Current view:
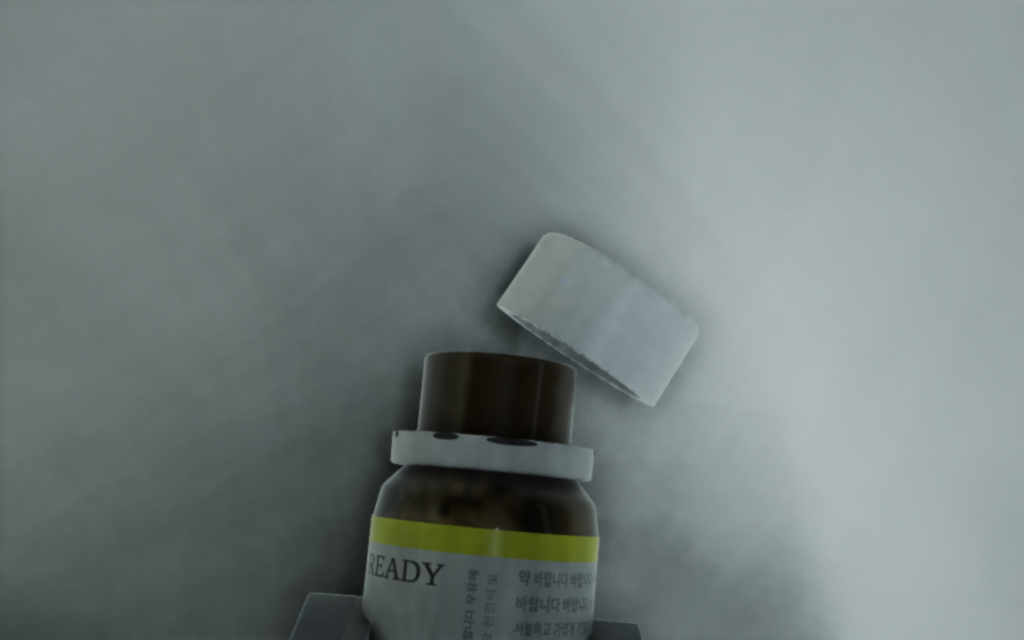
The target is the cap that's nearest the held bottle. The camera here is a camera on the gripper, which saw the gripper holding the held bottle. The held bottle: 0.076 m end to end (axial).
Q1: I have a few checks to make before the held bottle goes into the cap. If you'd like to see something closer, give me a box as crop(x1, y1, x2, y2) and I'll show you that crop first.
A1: crop(180, 80, 740, 640)
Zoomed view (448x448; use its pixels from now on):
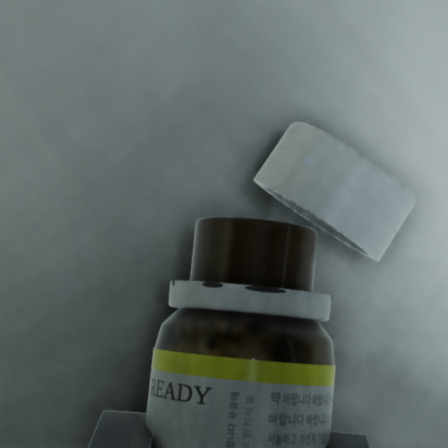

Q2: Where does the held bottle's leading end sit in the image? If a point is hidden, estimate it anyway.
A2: [256, 225]

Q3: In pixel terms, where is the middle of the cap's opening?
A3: [315, 220]

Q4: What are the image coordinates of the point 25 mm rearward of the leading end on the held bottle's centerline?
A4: [239, 415]

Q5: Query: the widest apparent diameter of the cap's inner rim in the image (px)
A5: 124 px

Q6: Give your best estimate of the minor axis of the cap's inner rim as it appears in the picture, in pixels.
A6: 7 px

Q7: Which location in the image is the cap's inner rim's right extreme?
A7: [367, 254]

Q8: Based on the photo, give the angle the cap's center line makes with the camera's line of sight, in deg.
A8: 87°

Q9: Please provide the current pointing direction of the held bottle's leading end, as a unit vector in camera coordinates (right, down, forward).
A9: [0.09, -0.98, 0.15]

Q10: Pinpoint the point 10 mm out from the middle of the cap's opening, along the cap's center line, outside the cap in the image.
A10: [277, 278]

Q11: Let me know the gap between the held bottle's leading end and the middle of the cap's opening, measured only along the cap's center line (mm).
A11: 5.4 mm

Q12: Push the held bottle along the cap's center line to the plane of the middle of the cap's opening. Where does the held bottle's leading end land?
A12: [278, 192]

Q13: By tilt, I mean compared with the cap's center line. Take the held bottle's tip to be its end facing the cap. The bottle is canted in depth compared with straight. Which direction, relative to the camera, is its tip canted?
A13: Away from the camera

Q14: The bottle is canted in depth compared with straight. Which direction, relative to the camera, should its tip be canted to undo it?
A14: Toward the camera

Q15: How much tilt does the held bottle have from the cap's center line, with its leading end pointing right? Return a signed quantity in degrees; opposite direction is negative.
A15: -28

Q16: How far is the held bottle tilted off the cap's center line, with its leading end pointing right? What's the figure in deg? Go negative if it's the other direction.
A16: -28

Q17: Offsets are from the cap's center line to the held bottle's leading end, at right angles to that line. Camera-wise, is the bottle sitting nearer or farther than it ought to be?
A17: nearer
